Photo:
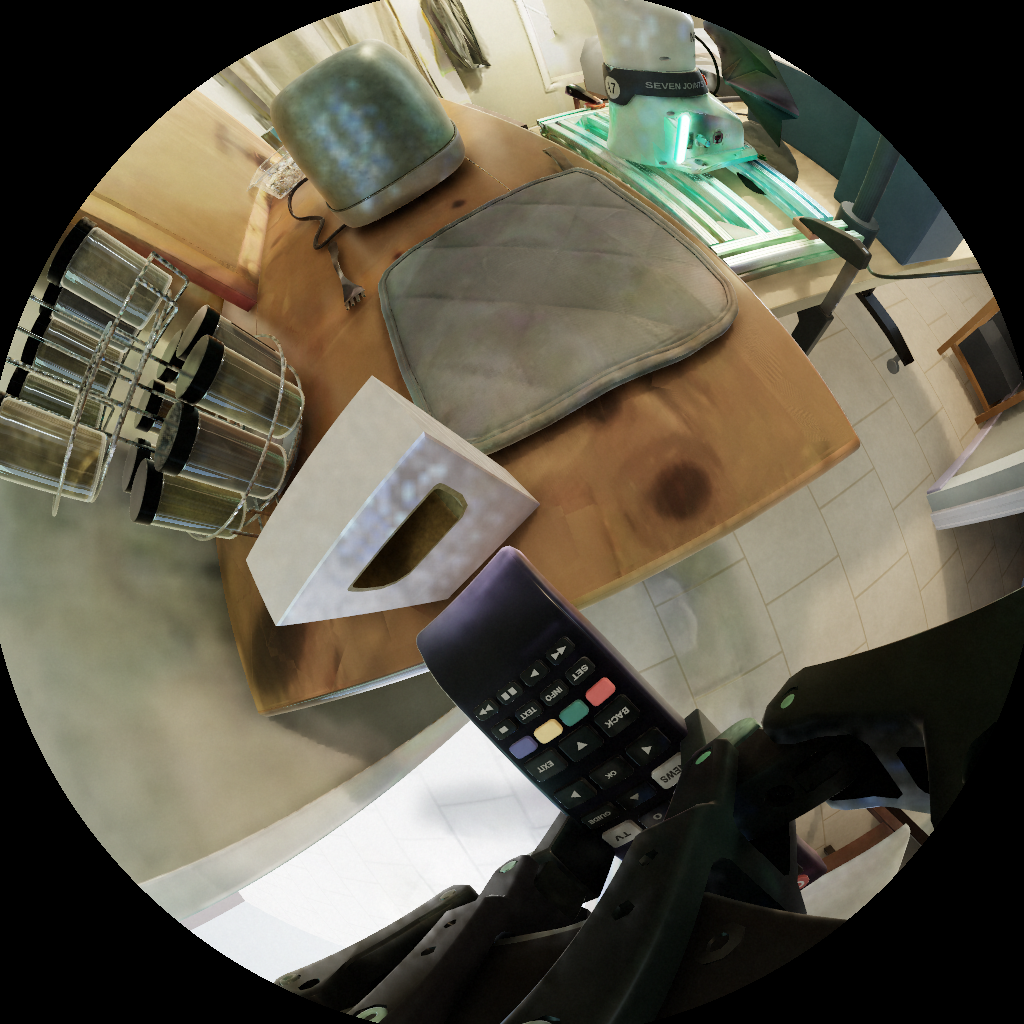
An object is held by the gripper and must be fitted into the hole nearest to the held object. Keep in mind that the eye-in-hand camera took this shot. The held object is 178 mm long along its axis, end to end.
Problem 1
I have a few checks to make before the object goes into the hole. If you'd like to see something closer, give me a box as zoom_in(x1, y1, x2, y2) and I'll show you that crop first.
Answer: zoom_in(210, 390, 770, 950)
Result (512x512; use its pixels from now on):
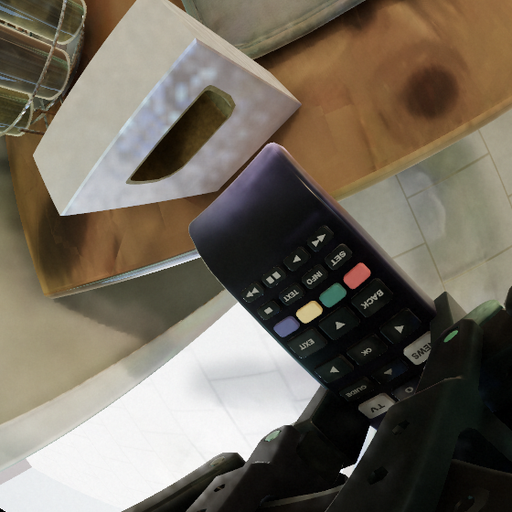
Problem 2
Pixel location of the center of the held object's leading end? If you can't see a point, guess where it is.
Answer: (232, 183)
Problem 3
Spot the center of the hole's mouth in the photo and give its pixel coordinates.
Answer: (185, 141)
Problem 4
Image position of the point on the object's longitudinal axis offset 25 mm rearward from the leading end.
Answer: (281, 240)
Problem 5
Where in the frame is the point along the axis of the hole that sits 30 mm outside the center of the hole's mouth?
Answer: (236, 204)
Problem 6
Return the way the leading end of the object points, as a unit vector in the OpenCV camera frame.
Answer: [-0.66, -0.69, 0.30]
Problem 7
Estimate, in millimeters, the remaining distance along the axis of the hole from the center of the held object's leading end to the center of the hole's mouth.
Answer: 24.1 mm
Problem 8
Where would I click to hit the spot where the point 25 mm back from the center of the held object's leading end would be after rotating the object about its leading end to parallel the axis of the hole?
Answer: (281, 240)
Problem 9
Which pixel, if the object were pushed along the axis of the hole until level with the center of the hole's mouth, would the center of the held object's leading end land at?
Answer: (191, 133)
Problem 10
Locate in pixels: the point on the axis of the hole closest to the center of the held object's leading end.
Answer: (225, 191)
